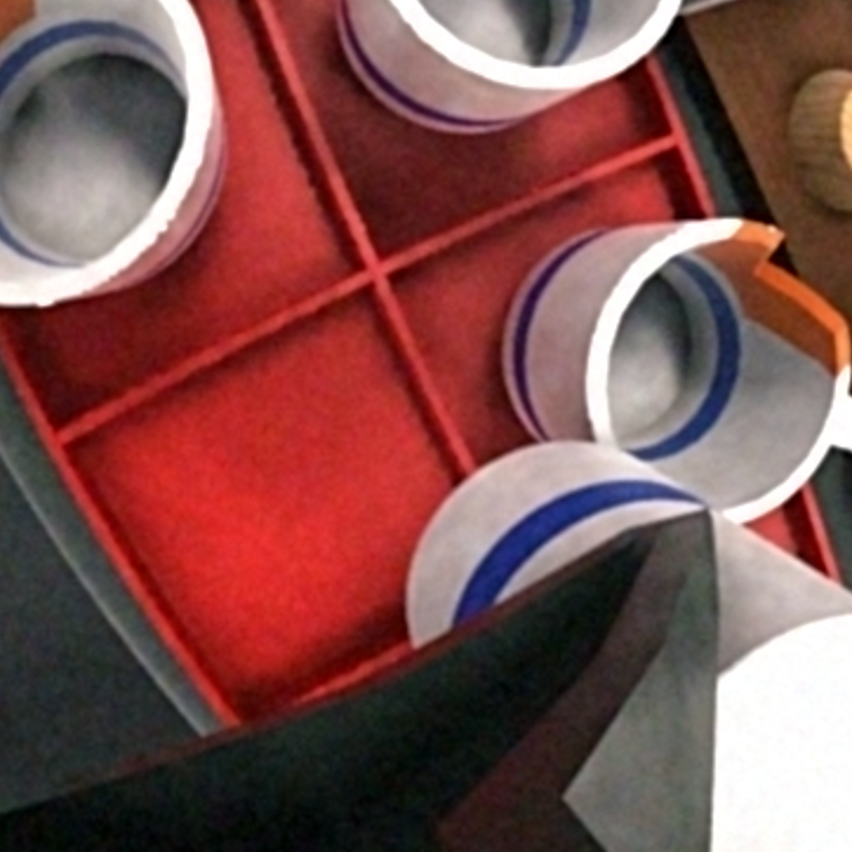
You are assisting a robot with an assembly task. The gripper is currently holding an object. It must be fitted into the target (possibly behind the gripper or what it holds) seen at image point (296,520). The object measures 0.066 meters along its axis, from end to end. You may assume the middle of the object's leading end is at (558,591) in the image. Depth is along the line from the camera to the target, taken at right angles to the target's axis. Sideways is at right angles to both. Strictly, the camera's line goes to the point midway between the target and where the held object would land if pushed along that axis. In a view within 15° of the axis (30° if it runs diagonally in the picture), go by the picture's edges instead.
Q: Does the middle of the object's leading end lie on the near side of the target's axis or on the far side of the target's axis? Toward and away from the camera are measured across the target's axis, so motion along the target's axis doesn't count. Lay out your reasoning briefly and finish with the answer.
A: Leading end at (558,591), target at (296,520)
Gap along the axis ≈ 50.1 mm
Pushed straight in, it lands at (479,508)
Its miss has a component of 75.6 px to the far side
Scale that way ≈ 4.36 px/mm
Offset = 75.6 / 4.36 = 17.3 mm
Answer: Far side
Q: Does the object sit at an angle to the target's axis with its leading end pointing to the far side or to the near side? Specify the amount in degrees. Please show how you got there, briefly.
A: Leading end at (558,591)
50 mm back along its center line: (717,738)
If it were straight, that would be at (712,741)
The difference has a component of 0.2 px to the far side
At about 5.97 px/mm, that's 0.2 / 5.97 = 0.0 mm
Its rear end leans asin(0.0 / 50) = 0° that way
Answer: 0 deg
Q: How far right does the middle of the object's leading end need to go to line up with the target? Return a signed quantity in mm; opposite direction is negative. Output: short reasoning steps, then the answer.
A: Leading end at (558,591), target at (296,520)
Gap along the axis ≈ 50.1 mm
Pushed straight in, it lands at (479,508)
Its miss has a component of 168.2 px right
Scale that way ≈ 4.53 px/mm
Offset = 168.2 / 4.53 = 37.1 mm
Answer: -37.1
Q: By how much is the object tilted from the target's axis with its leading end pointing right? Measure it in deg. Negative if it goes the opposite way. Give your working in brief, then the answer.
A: Leading end at (558,591)
50 mm back along its center line: (717,738)
If it were straight, that would be at (712,741)
The difference has a component of 6.1 px right
At about 8.35 px/mm, that's 6.1 / 8.35 = 0.7 mm
Its rear end leans asin(0.7 / 50) = 1° that way, so its leading end points left
Answer: -1
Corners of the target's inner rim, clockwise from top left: (59,445), (373,279), (519,576), (243,729)
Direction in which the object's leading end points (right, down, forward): [-0.44, -0.11, 0.89]
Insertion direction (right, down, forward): [-0.43, -0.12, 0.90]
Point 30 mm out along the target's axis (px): (304,570)
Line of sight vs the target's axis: 18 deg
